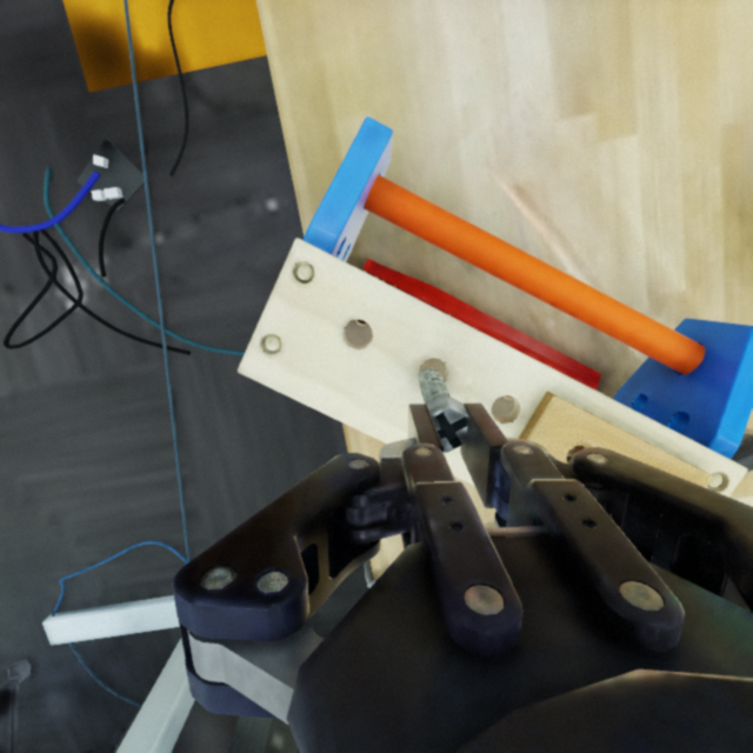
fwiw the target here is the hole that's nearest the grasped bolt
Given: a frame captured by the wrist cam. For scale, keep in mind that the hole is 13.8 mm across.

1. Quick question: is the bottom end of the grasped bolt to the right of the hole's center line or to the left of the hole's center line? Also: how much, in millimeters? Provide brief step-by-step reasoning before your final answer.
Leading end at (428, 373), hole at (433, 372)
Gap along the axis ≈ 5.9 mm
Pushed straight in, it lands at (427, 371)
Its miss has a component of 6.7 px to the left
Scale that way ≈ 2.09 px/mm
Offset = 6.7 / 2.09 = 3.2 mm
So: Left, 3.2 mm
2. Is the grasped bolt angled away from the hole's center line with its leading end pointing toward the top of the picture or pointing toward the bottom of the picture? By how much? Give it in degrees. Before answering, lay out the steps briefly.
Leading end at (428, 373)
50 mm back along its center line: (447, 428)
If it were straight, that would be at (442, 402)
The difference has a component of 27.9 px toward the bottom of the picture
At about 2.65 px/mm, that's 27.9 / 2.65 = 10.5 mm
Its back end leans asin(10.5 / 50) = 12° that way, so its leading end points toward the top of the picture
So: Up, 12 degrees
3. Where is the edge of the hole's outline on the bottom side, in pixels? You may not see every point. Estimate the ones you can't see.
(433, 387)
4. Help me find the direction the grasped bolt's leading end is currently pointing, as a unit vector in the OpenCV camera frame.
[-0.04, -0.41, 0.91]
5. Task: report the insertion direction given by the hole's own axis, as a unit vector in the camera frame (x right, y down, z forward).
[0.01, -0.21, 0.98]
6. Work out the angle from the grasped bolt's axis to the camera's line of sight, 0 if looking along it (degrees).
25 degrees
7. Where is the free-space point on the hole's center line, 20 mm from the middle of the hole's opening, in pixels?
(438, 382)
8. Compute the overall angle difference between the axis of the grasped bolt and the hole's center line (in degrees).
12 degrees
